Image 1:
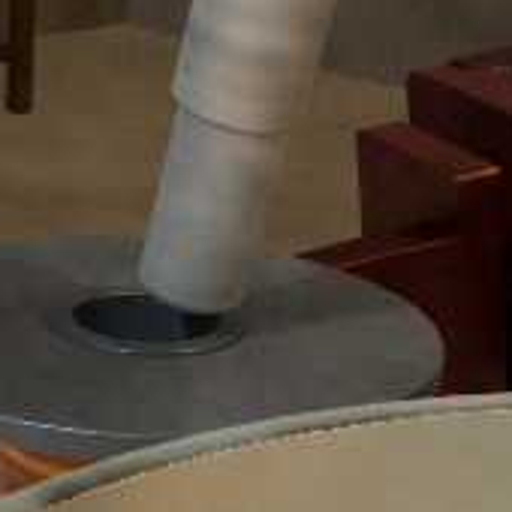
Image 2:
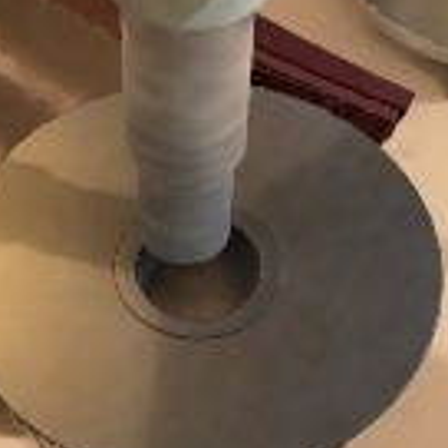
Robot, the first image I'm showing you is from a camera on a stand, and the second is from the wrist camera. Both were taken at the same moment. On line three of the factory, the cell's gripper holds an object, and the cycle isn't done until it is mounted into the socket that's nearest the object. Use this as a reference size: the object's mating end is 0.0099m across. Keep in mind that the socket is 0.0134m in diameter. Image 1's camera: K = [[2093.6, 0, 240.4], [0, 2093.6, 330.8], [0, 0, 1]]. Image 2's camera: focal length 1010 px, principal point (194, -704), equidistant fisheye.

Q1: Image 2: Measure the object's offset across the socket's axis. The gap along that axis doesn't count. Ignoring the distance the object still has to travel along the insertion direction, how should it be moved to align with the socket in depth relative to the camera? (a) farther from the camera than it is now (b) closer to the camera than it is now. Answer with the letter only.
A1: b
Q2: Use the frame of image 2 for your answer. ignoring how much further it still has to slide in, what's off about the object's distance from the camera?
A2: it's too far
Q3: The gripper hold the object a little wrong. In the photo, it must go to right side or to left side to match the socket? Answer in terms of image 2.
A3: Right side
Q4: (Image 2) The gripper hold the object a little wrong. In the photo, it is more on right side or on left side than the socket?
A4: Left side
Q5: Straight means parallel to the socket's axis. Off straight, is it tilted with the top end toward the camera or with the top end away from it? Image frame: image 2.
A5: Top away
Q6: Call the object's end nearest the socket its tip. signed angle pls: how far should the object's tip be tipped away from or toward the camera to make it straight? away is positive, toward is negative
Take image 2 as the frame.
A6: +12°
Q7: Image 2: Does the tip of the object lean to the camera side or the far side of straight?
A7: It leans to the camera side, by 12°.
